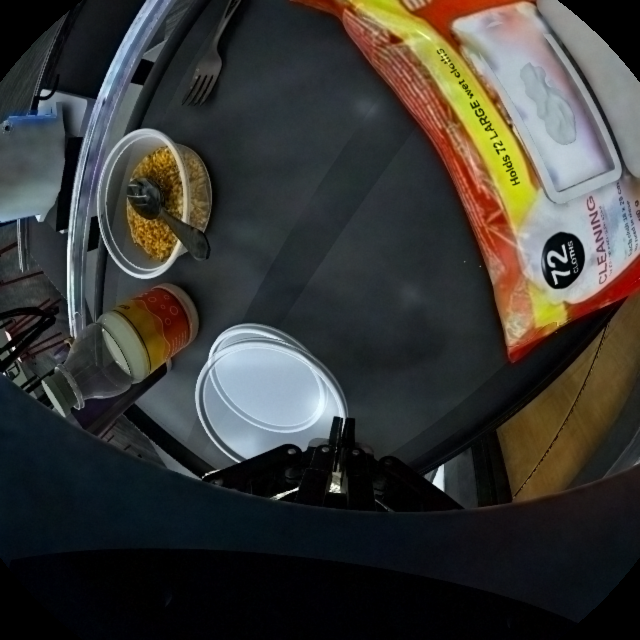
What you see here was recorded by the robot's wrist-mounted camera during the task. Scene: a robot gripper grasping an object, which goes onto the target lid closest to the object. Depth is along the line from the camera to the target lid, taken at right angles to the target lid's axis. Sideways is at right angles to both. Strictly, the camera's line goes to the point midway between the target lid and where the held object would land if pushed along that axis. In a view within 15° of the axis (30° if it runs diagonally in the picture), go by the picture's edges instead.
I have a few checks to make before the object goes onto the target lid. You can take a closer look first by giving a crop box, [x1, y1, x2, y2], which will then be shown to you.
[210, 230, 500, 520]
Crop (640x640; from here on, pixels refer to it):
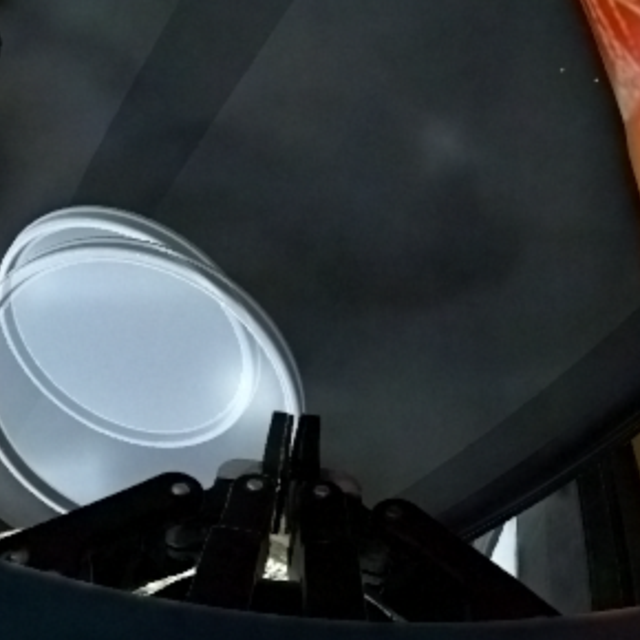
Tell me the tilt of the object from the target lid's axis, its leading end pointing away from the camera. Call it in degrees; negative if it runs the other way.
15
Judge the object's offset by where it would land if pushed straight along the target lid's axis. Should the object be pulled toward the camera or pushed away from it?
pushed
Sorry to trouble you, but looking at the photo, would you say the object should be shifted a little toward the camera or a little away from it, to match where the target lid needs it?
away
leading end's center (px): (128, 404)
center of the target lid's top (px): (114, 347)
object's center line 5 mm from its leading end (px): (124, 411)
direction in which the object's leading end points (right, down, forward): [0.13, -0.22, 0.97]
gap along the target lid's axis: 37.4 mm
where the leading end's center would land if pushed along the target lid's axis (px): (167, 340)
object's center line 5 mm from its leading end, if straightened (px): (122, 413)
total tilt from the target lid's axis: 15 degrees
